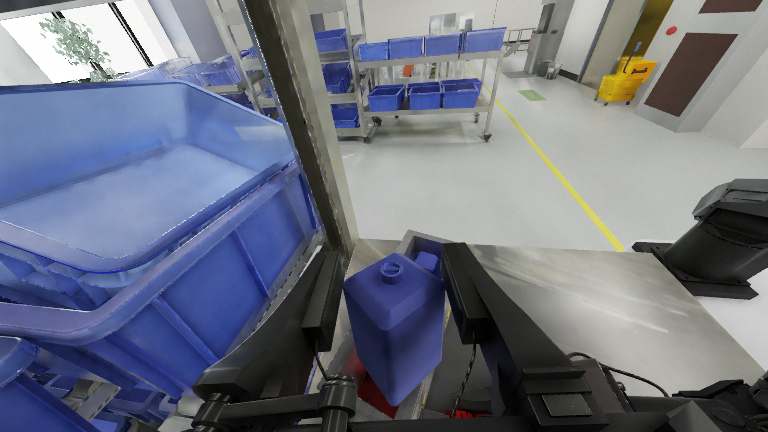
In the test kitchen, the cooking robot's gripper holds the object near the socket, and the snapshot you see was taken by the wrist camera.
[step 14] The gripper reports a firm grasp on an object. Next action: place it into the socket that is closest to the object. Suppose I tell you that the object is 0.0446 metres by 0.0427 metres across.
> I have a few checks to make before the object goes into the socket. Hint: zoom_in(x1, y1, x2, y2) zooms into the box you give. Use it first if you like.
zoom_in(270, 172, 530, 432)
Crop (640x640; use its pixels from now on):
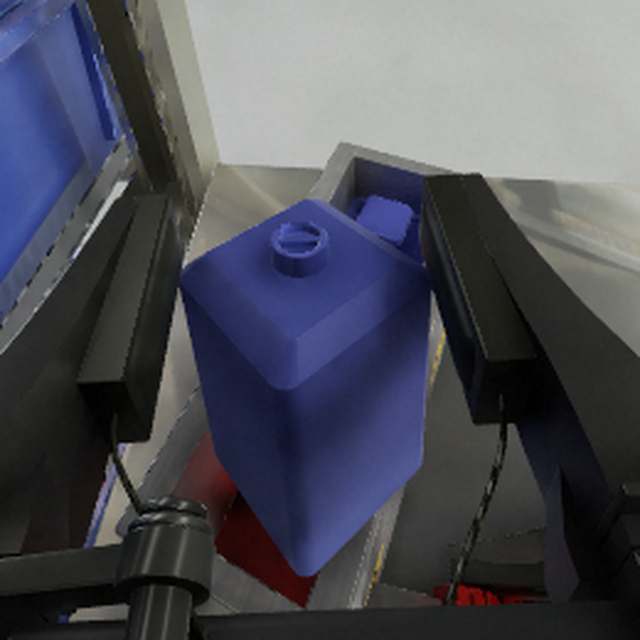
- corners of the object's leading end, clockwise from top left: (209, 448), (324, 360), (428, 460), (303, 586)
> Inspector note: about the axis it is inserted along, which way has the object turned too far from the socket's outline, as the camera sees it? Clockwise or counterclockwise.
clockwise
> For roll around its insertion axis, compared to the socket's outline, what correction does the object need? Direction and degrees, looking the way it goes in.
Counterclockwise 25°
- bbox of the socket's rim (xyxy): [159, 365, 368, 610]
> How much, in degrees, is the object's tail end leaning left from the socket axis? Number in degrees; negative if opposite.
-3
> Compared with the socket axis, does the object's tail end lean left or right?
right
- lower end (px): (316, 454)
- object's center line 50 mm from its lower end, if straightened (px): (306, 372)
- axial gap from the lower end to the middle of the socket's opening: 9.6 mm
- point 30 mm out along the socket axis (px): (257, 428)
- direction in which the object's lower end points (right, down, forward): [0.08, 0.89, 0.45]
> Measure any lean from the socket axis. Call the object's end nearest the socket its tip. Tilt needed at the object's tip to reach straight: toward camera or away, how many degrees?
Away, 13°
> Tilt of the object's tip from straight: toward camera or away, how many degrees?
Toward, 13°
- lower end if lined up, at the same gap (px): (265, 457)
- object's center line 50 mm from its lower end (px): (305, 328)
